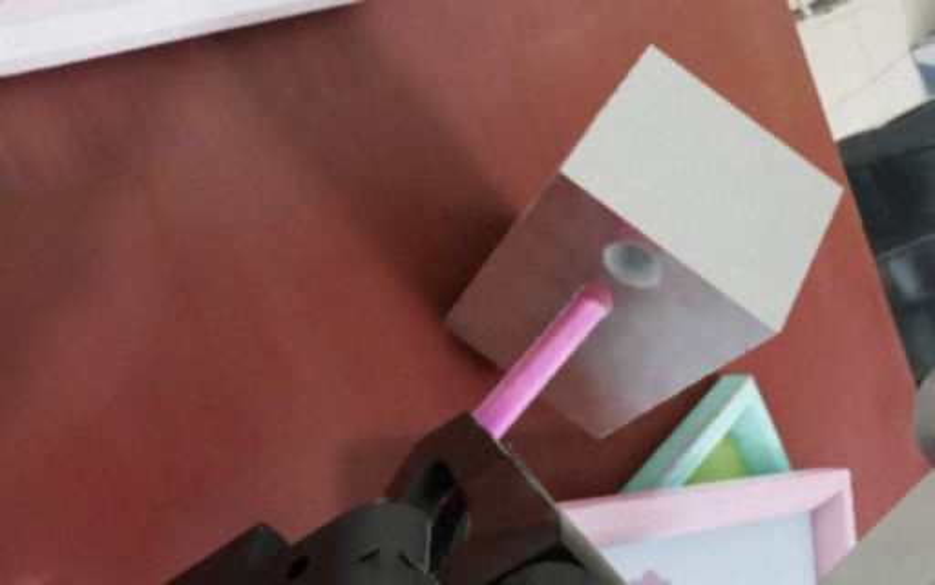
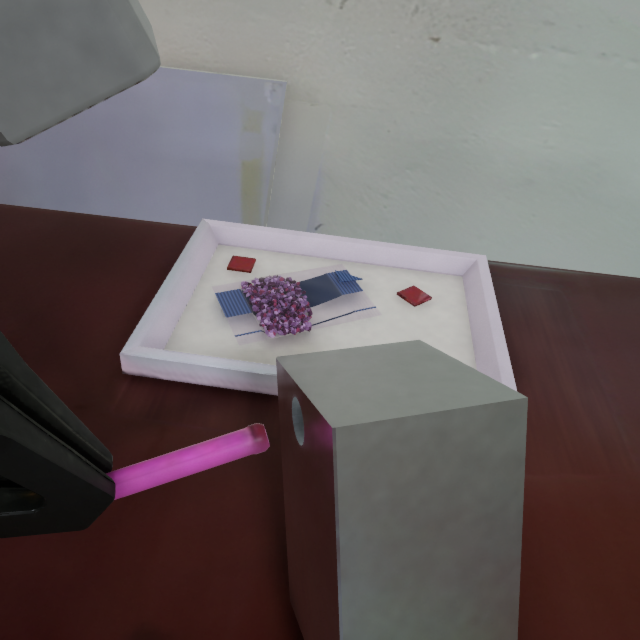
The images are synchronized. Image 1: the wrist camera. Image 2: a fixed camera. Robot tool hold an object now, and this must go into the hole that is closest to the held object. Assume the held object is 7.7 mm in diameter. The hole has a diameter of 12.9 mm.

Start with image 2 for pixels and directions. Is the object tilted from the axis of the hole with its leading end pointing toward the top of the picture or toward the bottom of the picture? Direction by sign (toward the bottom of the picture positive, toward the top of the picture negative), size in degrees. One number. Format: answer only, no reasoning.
-9.4
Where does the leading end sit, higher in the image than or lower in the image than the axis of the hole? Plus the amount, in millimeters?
lower, 2.5 mm
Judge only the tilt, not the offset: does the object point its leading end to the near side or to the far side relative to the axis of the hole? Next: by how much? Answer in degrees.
near side, 11.0 degrees
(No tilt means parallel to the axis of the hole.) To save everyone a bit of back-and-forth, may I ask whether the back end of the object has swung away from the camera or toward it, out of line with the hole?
Away
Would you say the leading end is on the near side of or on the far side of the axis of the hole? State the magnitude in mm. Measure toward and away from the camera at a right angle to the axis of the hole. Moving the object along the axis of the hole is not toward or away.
far side, 3.3 mm
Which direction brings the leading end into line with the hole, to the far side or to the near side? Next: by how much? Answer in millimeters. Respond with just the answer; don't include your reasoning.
near side, 3.3 mm
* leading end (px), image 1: [600, 292]
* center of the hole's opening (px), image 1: [631, 265]
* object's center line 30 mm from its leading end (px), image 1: [513, 394]
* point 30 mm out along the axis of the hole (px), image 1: [570, 366]
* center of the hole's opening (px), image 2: [297, 420]
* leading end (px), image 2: [266, 435]
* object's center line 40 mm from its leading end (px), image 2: [119, 483]
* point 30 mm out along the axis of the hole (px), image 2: [182, 438]
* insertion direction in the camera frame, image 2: [0.96, -0.10, 0.27]
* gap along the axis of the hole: 8.2 mm
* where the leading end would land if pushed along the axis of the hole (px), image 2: [296, 430]
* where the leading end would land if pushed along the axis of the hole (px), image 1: [616, 266]
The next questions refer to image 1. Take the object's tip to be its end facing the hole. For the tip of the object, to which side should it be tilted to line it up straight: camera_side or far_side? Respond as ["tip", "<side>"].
["tip", "far_side"]
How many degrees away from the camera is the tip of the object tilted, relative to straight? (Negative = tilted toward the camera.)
-11.9°
